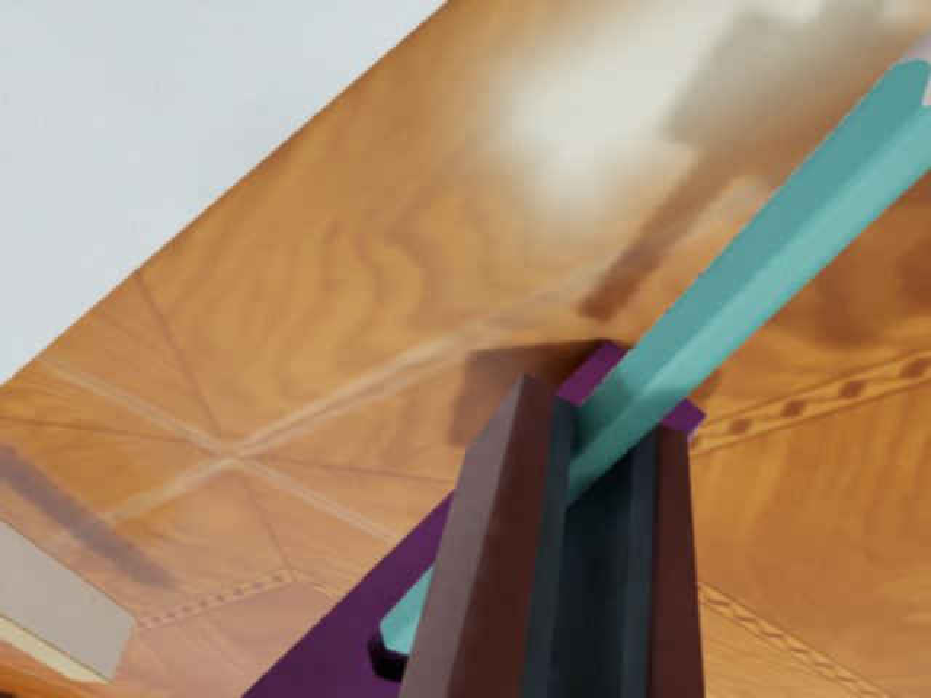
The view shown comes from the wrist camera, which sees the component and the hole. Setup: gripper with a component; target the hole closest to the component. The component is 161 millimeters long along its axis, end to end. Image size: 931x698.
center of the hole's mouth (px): (399, 651)
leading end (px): (401, 631)
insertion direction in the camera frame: [-0.14, 0.54, 0.83]
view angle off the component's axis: 26°
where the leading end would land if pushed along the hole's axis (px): (392, 663)
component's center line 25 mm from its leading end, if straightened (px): (414, 583)
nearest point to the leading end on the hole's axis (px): (408, 618)
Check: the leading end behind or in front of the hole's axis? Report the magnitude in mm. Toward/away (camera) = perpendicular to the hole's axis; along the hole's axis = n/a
in front, 2.7 mm
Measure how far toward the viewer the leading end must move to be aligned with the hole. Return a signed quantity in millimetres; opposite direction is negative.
-2.7
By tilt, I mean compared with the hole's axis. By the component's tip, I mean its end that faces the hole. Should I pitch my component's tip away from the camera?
Yes.
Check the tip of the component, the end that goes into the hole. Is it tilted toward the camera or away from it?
Toward the camera
